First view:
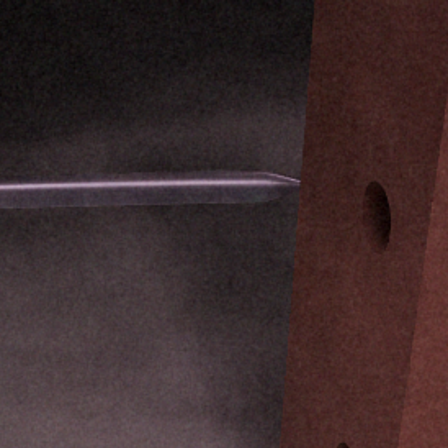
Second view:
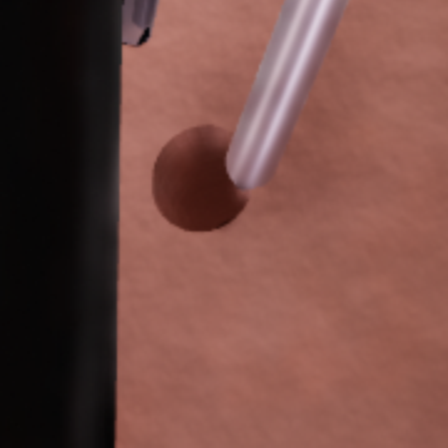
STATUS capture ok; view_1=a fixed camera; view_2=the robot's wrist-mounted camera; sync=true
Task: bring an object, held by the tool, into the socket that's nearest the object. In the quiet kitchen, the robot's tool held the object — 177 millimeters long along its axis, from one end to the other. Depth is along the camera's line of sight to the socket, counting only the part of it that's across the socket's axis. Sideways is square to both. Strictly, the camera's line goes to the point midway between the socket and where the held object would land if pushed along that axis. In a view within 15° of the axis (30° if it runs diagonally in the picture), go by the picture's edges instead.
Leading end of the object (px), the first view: (299, 184)
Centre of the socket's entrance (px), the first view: (376, 217)
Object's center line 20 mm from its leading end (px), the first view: (148, 190)
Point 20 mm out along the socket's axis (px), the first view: (227, 235)
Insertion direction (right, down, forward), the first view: [0.99, -0.12, 0.08]
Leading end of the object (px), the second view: (243, 182)
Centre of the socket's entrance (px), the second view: (203, 177)
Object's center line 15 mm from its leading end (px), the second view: (271, 110)
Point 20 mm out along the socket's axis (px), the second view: (164, 99)
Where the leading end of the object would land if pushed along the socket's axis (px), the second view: (257, 214)
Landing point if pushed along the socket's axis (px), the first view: (365, 176)
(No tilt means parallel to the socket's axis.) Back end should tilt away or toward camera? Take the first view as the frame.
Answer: toward
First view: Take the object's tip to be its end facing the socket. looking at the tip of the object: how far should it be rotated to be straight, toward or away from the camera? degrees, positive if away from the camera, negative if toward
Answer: +16°
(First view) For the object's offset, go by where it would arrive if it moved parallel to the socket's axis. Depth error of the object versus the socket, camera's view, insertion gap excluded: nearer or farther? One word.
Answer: farther
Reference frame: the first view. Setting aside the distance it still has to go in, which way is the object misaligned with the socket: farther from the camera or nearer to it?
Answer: Farther
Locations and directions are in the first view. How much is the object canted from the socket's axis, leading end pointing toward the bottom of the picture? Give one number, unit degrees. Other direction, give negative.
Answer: 5
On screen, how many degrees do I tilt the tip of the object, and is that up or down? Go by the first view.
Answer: 5°, up
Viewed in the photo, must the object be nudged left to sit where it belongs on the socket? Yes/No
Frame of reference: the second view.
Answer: Yes
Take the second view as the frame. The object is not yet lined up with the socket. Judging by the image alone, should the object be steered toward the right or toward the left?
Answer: Toward the left
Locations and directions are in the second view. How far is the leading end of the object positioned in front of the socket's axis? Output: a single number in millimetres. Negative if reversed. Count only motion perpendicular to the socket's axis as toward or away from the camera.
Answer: 5
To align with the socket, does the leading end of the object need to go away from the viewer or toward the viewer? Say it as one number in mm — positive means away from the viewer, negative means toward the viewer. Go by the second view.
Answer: 5
